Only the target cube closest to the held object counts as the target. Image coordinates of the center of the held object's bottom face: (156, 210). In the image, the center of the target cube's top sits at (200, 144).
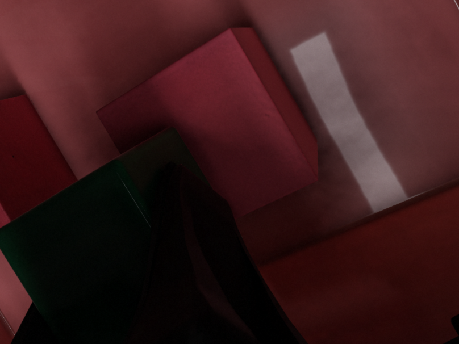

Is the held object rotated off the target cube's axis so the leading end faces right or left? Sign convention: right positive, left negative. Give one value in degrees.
2
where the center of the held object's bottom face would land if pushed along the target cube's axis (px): (159, 207)
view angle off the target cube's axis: 20°
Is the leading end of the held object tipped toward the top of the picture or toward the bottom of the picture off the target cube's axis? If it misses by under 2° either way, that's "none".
none
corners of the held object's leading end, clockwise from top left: (74, 184), (174, 123), (245, 239), (139, 289)
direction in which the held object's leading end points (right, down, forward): [0.28, -0.19, 0.94]
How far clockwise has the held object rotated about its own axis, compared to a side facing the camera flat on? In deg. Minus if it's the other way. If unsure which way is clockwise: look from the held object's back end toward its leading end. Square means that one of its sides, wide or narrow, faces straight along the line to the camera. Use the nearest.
15
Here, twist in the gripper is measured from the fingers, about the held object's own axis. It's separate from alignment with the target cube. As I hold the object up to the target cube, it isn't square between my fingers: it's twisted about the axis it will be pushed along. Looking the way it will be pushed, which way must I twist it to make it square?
Counterclockwise
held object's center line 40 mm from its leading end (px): (108, 259)
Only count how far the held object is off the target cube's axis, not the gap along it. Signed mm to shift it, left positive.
-16.0 mm
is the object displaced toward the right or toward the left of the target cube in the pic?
toward the left
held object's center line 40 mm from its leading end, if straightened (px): (112, 261)
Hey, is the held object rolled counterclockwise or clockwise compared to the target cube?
counterclockwise
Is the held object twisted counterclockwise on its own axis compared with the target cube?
yes
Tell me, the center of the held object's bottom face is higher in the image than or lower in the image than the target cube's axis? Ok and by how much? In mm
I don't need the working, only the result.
lower, 25.4 mm
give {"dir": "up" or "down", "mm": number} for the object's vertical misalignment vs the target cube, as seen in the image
{"dir": "down", "mm": 25.4}
